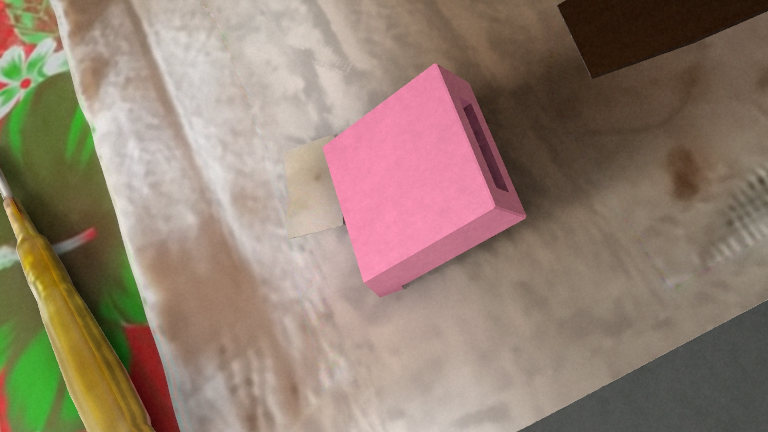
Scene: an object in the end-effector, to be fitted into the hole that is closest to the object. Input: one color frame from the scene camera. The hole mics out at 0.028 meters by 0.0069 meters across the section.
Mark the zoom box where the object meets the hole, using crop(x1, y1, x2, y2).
crop(350, 0, 760, 410)
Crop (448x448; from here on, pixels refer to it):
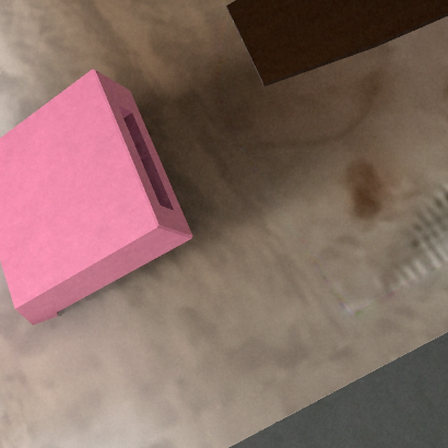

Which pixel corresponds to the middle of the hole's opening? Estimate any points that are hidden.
(145, 156)

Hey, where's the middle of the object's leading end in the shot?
(244, 45)

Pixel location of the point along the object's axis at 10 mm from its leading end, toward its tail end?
(295, 22)

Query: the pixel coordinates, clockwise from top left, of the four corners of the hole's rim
(117, 104), (132, 112), (174, 210), (160, 205)

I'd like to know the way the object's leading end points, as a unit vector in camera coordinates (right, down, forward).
[-0.89, 0.37, 0.25]

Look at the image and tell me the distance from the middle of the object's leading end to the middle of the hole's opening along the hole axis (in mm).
33 mm

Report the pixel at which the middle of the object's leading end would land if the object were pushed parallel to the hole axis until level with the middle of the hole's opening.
(109, 137)

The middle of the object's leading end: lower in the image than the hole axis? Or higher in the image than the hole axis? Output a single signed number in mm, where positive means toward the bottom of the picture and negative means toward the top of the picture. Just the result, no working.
-8

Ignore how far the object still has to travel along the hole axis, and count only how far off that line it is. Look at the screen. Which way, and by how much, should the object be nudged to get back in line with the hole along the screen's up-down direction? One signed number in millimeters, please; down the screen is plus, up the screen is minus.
+8 mm

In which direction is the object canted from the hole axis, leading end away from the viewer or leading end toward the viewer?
Toward

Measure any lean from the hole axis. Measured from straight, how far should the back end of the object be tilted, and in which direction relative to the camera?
14°, toward the camera

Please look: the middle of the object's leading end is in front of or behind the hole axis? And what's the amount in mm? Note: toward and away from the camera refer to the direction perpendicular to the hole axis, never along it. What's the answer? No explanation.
In front, 13 mm

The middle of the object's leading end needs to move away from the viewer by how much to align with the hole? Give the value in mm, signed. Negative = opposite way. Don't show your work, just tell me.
13

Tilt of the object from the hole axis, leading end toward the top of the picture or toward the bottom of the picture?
Up

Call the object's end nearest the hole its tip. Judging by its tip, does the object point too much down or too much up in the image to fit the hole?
up

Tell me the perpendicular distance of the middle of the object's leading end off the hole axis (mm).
16 mm
